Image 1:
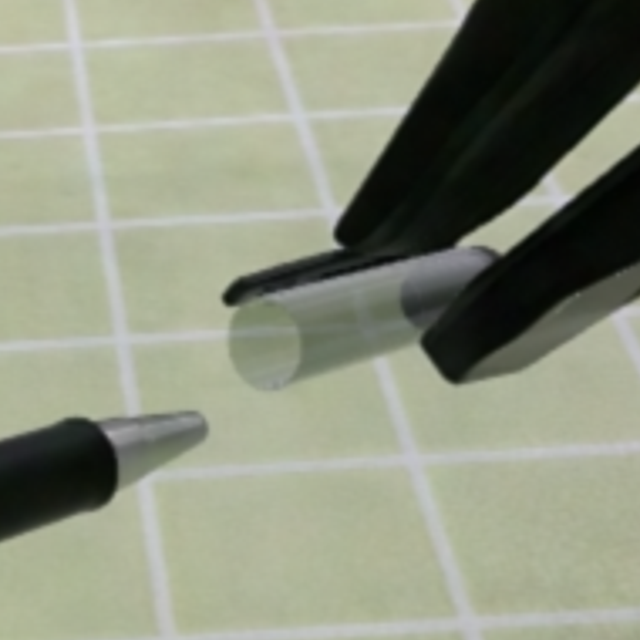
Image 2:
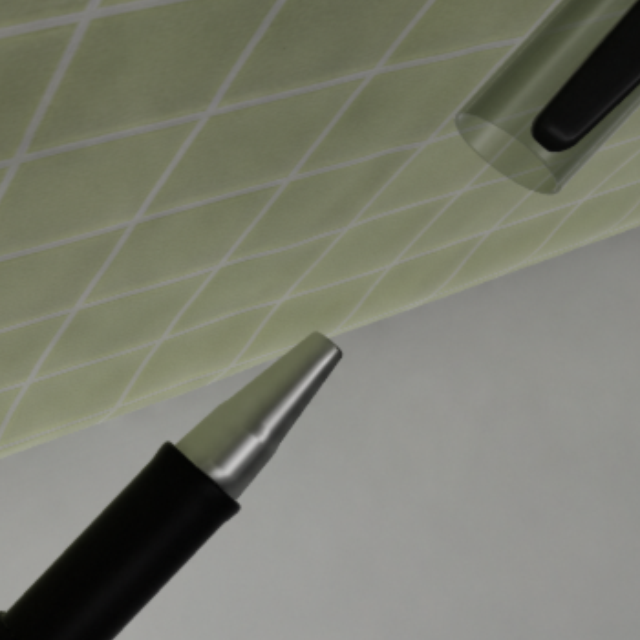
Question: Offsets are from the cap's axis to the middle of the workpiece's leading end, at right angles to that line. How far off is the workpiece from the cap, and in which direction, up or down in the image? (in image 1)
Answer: 5.8 mm down
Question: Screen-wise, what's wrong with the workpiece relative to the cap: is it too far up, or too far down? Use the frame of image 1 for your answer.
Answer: It's too far down on the screen.
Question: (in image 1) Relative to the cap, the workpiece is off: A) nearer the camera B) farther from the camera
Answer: A
